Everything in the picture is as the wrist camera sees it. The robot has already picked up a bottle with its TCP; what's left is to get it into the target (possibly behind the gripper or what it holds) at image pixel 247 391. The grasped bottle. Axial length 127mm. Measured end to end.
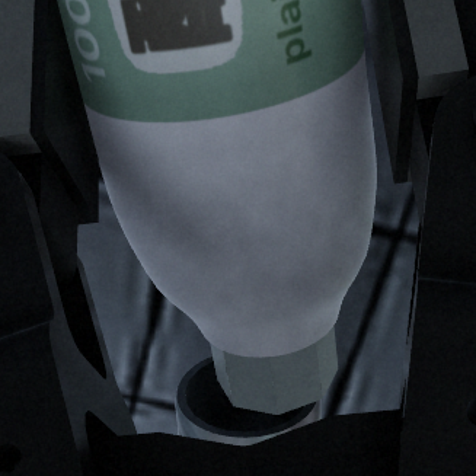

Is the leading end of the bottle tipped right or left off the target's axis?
right
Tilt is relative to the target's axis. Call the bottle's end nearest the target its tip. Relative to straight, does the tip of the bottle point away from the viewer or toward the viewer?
away
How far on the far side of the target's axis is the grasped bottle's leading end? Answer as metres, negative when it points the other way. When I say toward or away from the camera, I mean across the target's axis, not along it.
-0.0026
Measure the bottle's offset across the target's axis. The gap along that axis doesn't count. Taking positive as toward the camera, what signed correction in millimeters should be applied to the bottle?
-2.6 mm
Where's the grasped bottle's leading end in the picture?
(277, 374)
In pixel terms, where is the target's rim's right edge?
(310, 387)
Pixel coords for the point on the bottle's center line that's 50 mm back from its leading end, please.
(229, 89)
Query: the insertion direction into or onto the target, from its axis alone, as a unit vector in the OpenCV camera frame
[0.09, 0.85, 0.52]
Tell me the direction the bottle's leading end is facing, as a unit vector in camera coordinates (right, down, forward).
[0.18, 0.83, 0.54]
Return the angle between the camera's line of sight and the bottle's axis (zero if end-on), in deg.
51.3 degrees
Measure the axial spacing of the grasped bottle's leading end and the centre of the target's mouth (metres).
0.0051 m
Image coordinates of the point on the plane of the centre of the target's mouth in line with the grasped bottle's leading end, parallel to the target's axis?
(278, 398)
